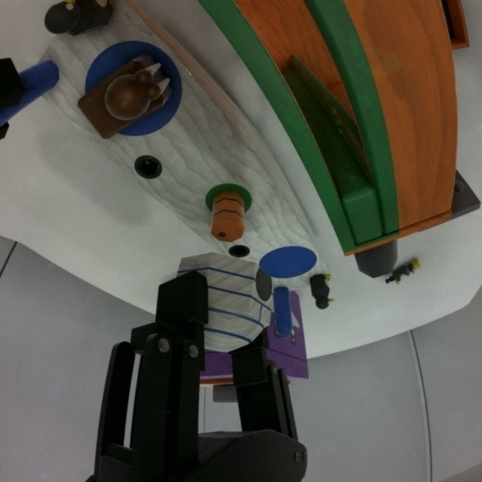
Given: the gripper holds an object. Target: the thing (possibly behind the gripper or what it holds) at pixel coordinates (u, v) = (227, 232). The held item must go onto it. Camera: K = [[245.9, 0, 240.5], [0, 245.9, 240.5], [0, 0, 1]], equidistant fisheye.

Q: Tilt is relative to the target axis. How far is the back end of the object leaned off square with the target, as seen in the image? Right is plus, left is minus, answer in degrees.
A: -9°
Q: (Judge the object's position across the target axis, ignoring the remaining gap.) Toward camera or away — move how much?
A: 3.5 mm toward the camera.
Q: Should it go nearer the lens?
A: Yes
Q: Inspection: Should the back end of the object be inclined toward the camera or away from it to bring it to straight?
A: The back end should be inclined 7° toward the camera.
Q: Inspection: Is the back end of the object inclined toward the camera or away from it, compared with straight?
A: The back end is inclined 7° away from the camera.
